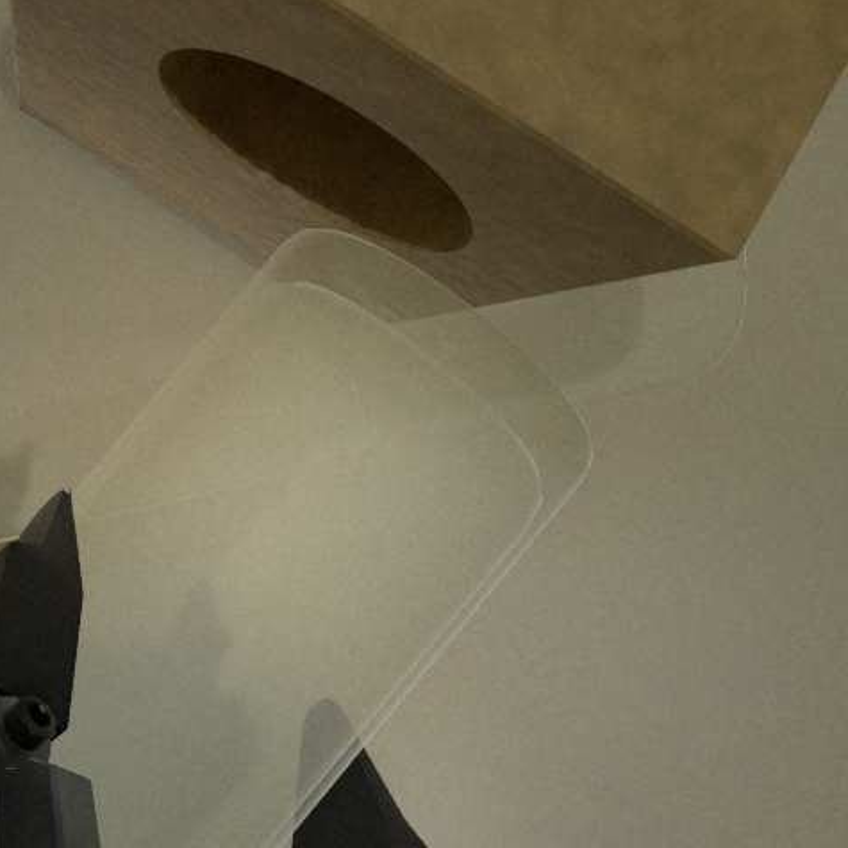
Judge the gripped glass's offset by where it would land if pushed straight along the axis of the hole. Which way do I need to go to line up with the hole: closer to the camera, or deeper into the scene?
Deeper into the scene.
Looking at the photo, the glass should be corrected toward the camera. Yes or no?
No
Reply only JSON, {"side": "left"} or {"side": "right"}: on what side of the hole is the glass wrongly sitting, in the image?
{"side": "right"}
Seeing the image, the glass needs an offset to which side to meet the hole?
The left
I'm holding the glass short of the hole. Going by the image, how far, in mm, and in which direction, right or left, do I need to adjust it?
36.3 mm, left
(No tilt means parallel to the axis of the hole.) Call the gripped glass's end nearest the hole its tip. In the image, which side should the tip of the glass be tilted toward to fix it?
Left
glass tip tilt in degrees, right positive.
10
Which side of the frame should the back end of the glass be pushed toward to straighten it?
Right
